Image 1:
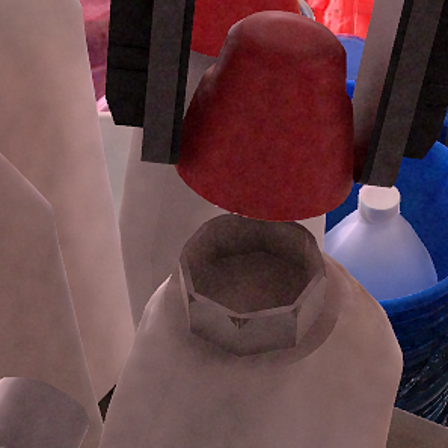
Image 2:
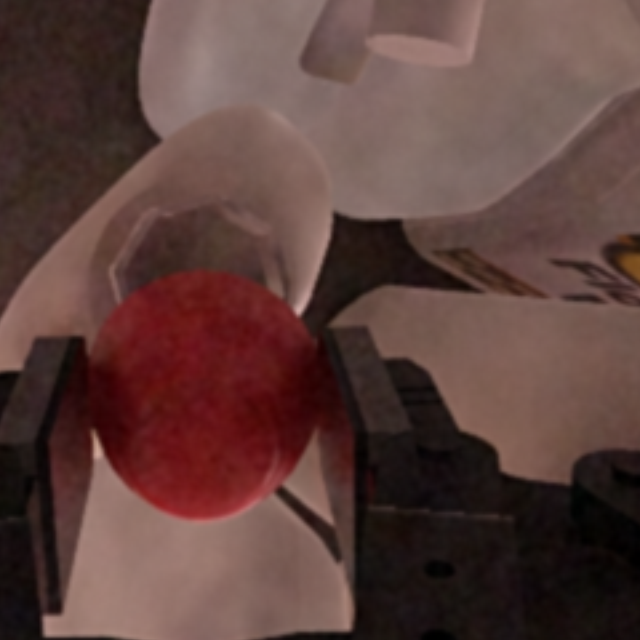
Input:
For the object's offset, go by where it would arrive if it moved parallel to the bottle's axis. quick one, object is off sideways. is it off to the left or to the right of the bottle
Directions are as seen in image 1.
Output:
to the right

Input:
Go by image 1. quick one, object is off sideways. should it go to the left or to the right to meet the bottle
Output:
to the left

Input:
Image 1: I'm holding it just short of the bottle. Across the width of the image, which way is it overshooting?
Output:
To the right.

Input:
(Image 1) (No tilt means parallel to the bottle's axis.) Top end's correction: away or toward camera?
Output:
toward

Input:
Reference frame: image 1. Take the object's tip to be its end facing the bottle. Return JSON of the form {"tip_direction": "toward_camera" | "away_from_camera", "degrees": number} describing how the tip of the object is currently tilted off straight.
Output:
{"tip_direction": "toward_camera", "degrees": 8}

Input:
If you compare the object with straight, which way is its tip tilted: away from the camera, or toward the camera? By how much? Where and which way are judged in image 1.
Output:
Toward the camera, 8 degrees

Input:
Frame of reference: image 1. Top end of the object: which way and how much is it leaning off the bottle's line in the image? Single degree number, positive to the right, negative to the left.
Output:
10°

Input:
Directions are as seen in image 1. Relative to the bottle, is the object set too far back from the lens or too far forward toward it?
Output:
Too far back from the lens, 14.9 mm.

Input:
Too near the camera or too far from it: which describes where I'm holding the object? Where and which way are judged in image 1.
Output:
Too far from it.

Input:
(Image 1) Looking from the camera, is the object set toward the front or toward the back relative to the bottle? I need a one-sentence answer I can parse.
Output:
It is set toward the back.
